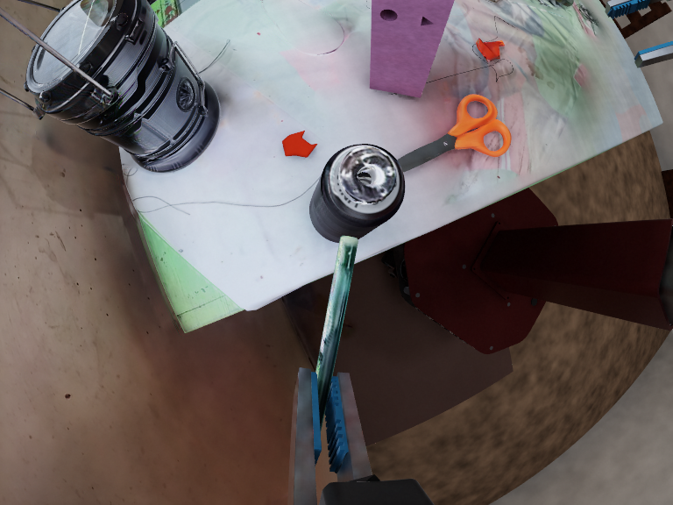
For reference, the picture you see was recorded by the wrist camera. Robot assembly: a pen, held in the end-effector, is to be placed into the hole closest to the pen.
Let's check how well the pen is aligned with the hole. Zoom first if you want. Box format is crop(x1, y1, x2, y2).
crop(220, 0, 590, 370)
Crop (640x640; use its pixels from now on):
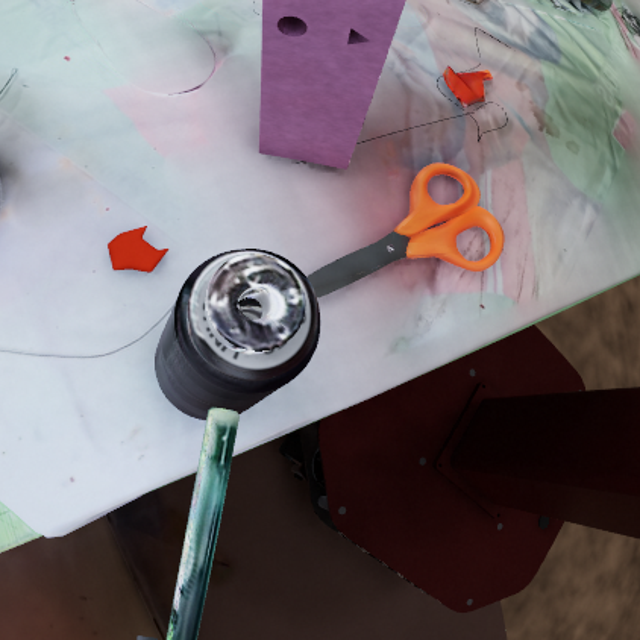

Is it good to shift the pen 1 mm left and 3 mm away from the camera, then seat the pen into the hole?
Not yet. That move goes the wrong way. Shift the pen 1 mm left and 3 mm towards the camera. Then slide it straight in.

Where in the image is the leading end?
[224, 409]

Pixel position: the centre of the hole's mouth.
[292, 26]

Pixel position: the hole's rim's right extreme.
[307, 29]

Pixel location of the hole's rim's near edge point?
[293, 16]

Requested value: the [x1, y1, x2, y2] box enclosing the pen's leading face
[208, 406, 240, 412]

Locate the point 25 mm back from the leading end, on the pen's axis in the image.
[208, 499]

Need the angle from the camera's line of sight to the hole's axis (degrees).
42.9

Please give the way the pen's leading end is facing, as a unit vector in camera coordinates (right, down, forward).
[0.18, -0.98, -0.01]

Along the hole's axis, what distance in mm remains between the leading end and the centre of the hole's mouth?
138 mm

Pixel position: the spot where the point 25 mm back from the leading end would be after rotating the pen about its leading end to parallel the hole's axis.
[207, 499]

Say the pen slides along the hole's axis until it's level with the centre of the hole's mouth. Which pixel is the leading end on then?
[293, 31]
